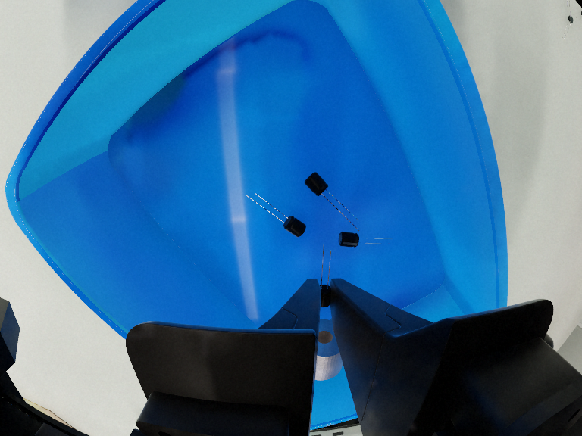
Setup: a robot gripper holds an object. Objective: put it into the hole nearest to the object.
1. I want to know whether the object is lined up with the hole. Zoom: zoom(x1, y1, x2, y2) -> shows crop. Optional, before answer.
zoom(250, 220, 410, 380)
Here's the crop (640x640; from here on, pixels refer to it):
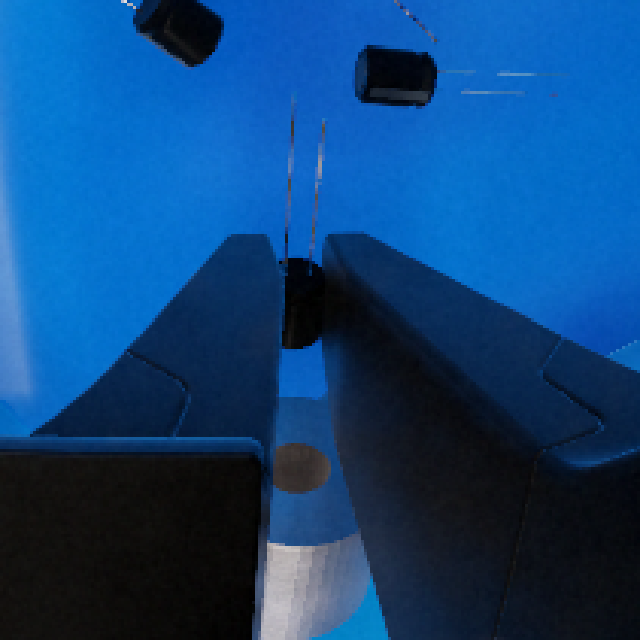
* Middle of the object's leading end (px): [291, 331]
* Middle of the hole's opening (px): [297, 467]
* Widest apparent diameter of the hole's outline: 67 px
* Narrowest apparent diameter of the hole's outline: 51 px
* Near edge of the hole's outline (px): [293, 494]
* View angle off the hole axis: 38°
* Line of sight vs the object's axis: 45°
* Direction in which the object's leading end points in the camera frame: [0.00, 0.89, 0.46]
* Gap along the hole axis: 16 mm
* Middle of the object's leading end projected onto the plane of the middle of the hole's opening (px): [280, 429]
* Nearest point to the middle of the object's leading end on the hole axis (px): [310, 370]
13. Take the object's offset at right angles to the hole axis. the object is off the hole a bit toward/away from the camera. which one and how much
away, 5 mm
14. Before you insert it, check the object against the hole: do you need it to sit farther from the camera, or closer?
Closer
